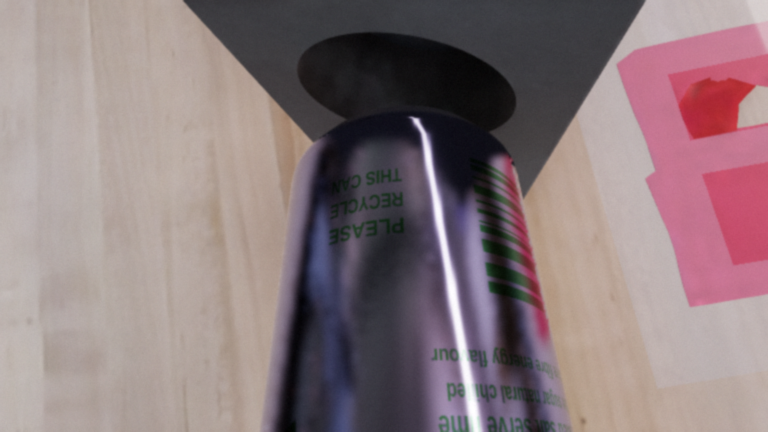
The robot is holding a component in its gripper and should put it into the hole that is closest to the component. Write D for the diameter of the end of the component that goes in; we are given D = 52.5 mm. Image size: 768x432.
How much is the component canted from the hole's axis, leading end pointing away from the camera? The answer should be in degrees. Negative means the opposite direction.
23
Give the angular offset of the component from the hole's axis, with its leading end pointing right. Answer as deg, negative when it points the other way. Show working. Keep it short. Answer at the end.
Leading end at [402, 170]
50 mm back along its center line: [411, 383]
If it were straight, that would be at [364, 379]
The difference has a component of 40.6 px right
At about 4.83 px/mm, that's 40.6 / 4.83 = 8.4 mm
Its back end leans asin(8.4 / 50) = 10° that way, so its leading end points left
Answer: -10
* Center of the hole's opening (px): [404, 97]
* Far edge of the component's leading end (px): [398, 219]
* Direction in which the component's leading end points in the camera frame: [-0.01, -0.84, 0.54]
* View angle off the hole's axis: 65°
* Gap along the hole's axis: 18.7 mm
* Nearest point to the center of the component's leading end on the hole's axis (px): [391, 168]
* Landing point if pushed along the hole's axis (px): [415, 100]
